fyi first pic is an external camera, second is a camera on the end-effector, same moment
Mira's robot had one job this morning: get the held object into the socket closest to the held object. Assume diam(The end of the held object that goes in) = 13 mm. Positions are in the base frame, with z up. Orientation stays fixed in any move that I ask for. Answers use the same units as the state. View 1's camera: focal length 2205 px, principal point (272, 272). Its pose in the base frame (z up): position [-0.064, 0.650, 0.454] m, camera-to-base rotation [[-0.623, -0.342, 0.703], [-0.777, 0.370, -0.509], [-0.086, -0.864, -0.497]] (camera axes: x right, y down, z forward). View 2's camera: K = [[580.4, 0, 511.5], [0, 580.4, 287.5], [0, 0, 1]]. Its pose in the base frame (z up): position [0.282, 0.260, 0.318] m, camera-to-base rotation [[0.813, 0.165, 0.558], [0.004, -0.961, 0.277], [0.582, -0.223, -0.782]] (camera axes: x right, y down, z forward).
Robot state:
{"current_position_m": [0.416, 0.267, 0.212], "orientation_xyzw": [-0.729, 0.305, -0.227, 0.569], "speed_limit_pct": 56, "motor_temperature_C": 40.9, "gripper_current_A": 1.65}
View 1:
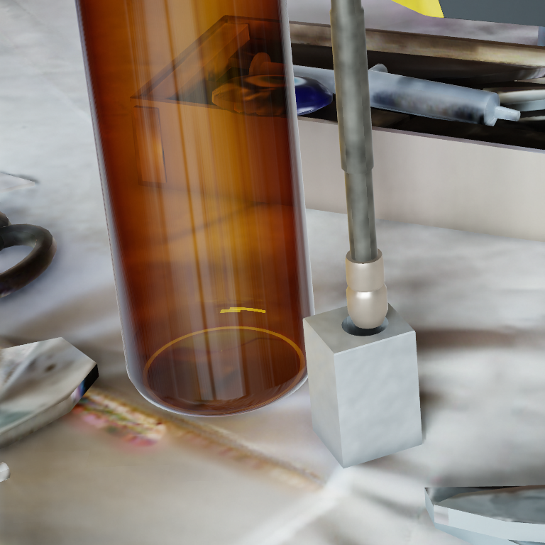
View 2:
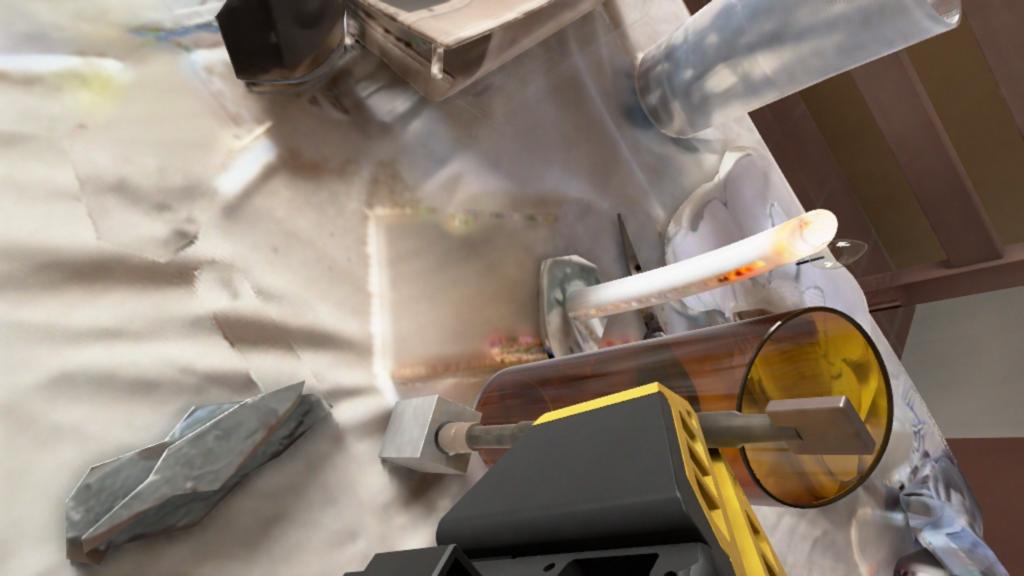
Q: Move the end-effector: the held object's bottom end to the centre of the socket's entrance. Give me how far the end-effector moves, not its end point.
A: [0.002, 0.000, -0.001]

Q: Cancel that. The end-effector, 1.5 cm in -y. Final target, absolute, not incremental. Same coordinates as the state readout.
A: [0.416, 0.252, 0.212]
